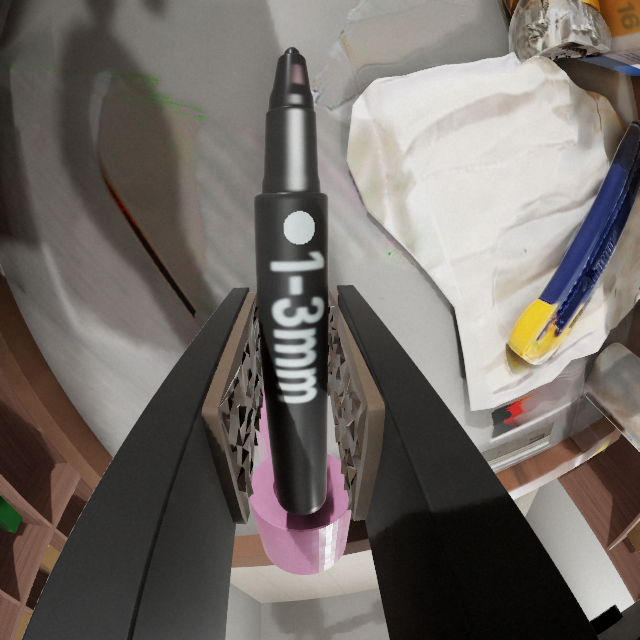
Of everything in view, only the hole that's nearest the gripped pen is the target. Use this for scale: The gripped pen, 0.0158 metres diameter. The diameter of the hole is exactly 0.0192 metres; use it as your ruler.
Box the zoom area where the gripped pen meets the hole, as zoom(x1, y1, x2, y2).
zoom(160, 290, 460, 590)
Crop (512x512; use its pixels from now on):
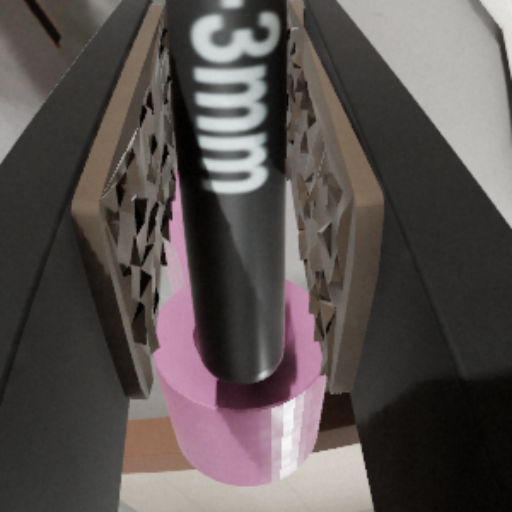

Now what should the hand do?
Tilt the gripped pen's tail end 6° toward the camera, pivoting on its leading end. Move the gripped pen 7.5 mm away from the camera. Then push it straight in.

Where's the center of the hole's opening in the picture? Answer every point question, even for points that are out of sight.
(240, 333)

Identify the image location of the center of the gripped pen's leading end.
(241, 356)

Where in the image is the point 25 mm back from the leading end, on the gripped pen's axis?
(236, 258)

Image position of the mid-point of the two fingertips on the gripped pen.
(229, 80)

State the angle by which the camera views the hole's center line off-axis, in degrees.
36

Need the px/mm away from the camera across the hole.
3.9

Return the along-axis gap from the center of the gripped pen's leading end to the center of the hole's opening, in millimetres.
2.6

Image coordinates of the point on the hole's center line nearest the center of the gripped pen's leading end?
(240, 326)

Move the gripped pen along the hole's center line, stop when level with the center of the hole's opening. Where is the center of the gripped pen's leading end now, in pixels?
(242, 363)
